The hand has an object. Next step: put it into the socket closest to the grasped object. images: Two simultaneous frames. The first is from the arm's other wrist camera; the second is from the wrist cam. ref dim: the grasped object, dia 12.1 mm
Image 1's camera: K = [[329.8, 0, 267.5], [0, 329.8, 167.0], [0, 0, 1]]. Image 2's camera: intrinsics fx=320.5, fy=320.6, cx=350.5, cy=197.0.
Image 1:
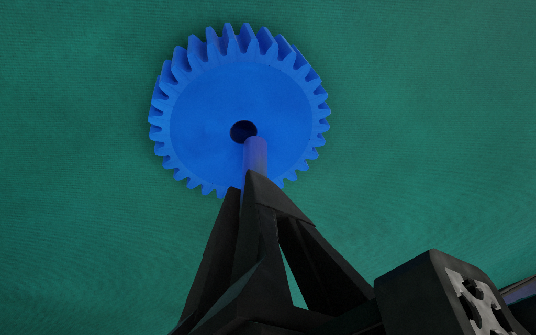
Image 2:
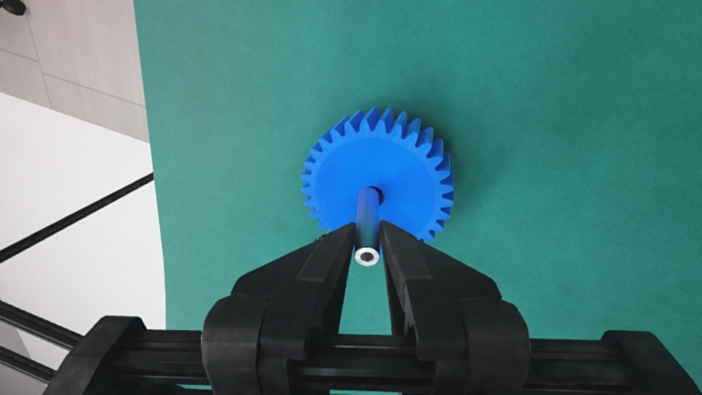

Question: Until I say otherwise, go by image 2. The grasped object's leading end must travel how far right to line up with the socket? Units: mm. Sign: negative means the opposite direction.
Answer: 2.7
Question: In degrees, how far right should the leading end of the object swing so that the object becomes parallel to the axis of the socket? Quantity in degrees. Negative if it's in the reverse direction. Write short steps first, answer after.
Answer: Leading end at [368, 195]
50 mm back along its center line: [367, 252]
If it were straight, that would be at [347, 244]
The difference has a component of 21.2 px right
At about 2.15 px/mm, that's 21.2 / 2.15 = 9.9 mm
Its rear end leans asin(9.9 / 50) = 11° that way, so its leading end points left
So: 11
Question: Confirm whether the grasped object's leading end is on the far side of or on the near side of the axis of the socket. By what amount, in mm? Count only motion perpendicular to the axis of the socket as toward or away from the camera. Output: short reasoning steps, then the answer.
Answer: Image 2: leading end at [368, 195], socket at [372, 196]
Image 1: leading end at [255, 144], socket at [243, 132]
Let g be the gap along the axis, d the offset away from image 2's camera, and s the offset to the right in image 2
s ≈ -2.7 mm
In image 2 it looks 0.4 mm out along the axis: 0.5 g + 0.87 d + 0.01 s = 0.4
In image 1 it looks 7.3 mm out along the axis: 0.51 g - 0.75 d + 0.41 s = 7.3
Solving: g = 9.3 mm, d = -4.9 mm
So: 4.9 mm to the near side
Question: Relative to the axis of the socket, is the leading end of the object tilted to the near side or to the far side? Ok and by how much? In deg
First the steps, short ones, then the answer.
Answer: Leading end at [368, 195]
50 mm back along its center line: [367, 252]
If it were straight, that would be at [347, 244]
The difference has a component of 0.1 px to the near side
At about 1.67 px/mm, that's 0.1 / 1.67 = 0.1 mm
Its rear end leans asin(0.1 / 50) = 0° that way
So: 0°
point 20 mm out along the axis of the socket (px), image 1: [248, 153]
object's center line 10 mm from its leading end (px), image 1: [255, 157]
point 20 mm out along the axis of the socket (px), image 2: [366, 212]
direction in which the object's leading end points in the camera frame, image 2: [0.06, -0.53, 0.84]
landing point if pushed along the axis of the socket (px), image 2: [371, 188]
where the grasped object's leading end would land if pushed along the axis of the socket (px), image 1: [252, 135]
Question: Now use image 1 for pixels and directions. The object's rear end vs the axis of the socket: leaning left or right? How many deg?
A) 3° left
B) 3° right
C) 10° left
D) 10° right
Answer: C
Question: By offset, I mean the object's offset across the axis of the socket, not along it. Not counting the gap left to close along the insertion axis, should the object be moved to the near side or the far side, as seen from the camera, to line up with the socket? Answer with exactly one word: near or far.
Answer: near
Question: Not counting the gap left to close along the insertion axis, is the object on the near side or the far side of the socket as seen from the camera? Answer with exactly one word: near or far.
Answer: far
